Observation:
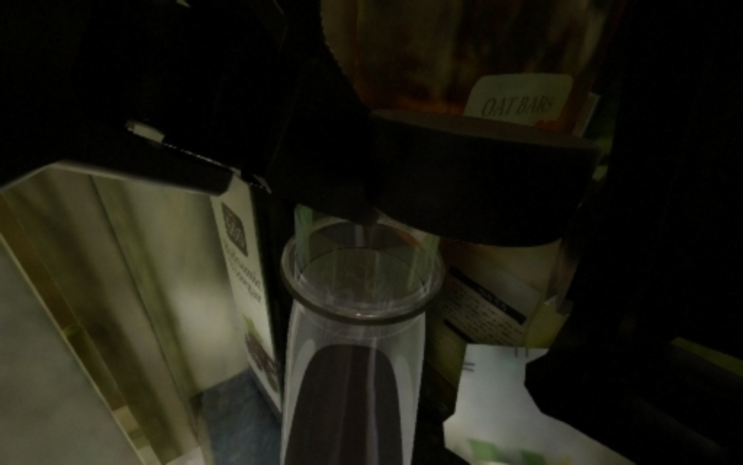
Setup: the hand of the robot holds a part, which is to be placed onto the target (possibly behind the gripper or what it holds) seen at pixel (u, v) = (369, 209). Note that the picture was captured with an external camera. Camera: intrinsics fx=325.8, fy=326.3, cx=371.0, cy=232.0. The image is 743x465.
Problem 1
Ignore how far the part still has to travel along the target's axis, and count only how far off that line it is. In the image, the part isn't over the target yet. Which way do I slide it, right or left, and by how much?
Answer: Left, 18.2 mm

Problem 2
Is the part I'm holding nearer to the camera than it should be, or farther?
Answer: It's nearer than it should be.

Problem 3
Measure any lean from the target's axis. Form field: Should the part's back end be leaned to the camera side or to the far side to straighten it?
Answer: The back end should be leaned 9° to the camera side.

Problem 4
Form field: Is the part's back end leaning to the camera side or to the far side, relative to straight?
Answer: The back end leans 9° to the far side.

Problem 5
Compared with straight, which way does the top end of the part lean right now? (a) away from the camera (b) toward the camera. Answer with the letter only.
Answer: a
